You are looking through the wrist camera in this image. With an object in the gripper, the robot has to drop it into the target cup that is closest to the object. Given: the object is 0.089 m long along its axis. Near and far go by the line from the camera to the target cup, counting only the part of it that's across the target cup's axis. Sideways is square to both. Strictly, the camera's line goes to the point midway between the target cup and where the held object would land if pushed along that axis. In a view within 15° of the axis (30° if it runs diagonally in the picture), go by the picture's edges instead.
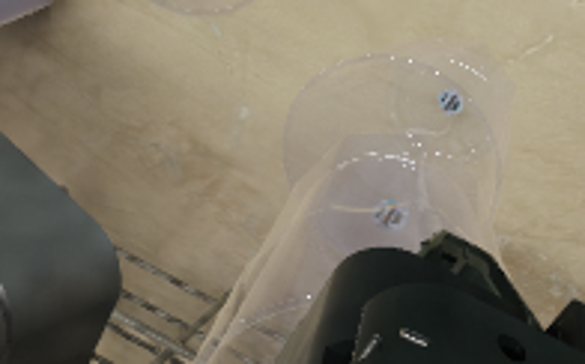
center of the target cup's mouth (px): (387, 170)
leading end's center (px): (390, 209)
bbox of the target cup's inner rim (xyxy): [286, 61, 494, 266]
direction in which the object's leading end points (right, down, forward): [-0.02, -0.52, 0.86]
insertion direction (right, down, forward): [0.25, -0.37, 0.89]
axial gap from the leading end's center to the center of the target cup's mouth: 12 mm
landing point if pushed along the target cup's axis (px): (401, 195)
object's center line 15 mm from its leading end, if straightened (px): (374, 229)
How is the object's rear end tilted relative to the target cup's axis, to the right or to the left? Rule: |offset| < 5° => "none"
right
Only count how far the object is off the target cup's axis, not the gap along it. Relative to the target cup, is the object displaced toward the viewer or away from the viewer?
Away from the viewer
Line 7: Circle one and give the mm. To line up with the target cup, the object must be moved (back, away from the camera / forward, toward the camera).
Forward, toward the camera, 4 mm
